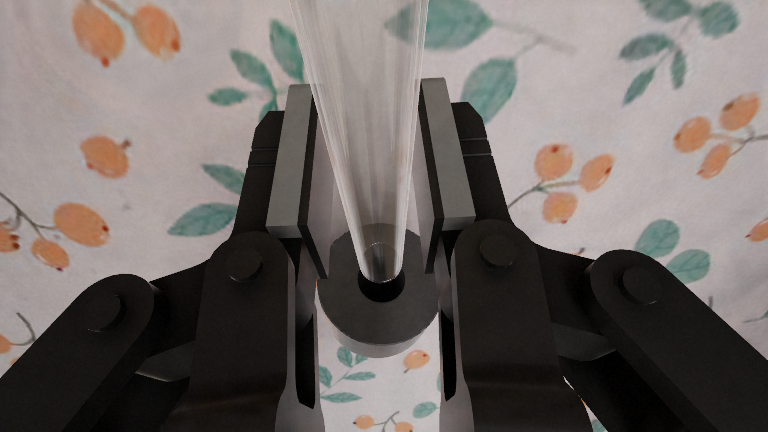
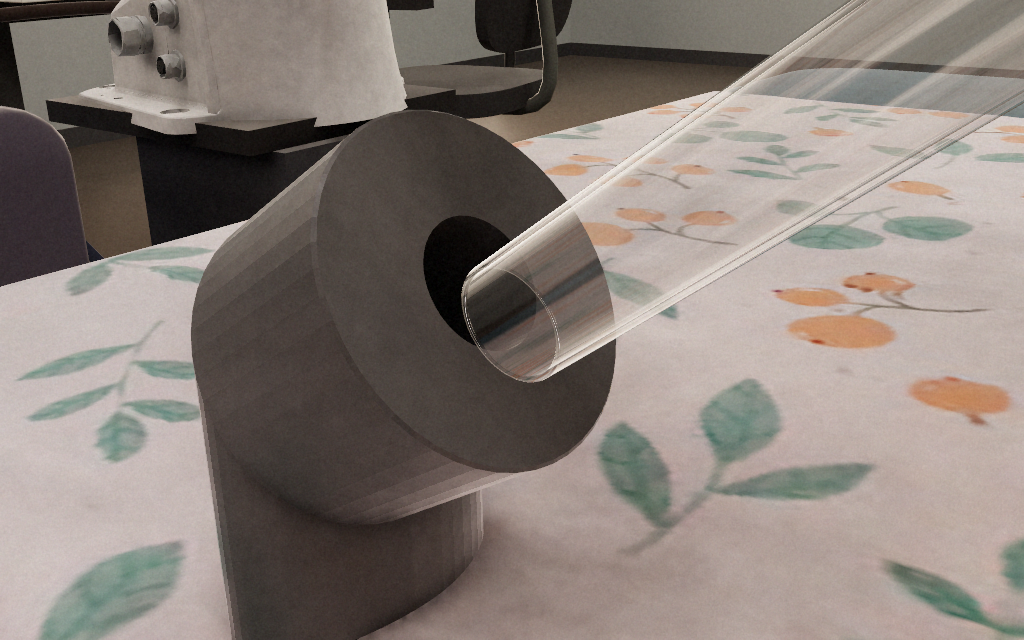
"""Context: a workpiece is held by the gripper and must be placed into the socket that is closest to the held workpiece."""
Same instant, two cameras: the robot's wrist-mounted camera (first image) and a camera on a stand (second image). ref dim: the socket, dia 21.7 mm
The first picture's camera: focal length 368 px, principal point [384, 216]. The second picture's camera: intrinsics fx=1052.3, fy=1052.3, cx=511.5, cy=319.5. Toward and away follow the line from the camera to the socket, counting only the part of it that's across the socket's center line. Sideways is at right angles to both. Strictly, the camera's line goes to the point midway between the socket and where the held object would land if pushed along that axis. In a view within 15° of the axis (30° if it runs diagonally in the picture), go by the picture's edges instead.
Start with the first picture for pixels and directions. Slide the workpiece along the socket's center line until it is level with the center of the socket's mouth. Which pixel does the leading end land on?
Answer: [380, 263]
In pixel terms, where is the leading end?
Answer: [380, 262]
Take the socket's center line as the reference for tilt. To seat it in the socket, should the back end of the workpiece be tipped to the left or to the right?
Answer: right
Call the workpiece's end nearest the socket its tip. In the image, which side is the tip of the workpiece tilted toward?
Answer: Right
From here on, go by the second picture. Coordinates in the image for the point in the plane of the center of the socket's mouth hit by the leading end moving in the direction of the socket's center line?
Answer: [504, 325]
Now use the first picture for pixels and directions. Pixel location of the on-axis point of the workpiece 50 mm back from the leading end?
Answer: [377, 218]
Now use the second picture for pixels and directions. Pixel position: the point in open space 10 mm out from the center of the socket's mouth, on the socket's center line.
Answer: [525, 257]
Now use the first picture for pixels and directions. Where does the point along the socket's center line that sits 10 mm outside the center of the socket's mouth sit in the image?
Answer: [382, 271]
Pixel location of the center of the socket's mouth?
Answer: [381, 278]
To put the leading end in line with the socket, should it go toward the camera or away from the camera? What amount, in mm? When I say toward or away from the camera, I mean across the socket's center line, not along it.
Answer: Toward, 7.2 mm
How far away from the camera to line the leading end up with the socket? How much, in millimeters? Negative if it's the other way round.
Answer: -7.2
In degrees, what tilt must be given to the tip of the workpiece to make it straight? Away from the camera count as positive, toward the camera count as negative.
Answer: -5°
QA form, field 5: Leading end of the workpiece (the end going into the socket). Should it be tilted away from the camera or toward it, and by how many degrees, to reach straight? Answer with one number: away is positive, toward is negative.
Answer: -5°
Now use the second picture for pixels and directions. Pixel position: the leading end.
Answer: [511, 322]
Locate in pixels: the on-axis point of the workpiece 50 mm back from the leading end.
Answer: [787, 143]
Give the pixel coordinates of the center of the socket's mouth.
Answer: [482, 282]
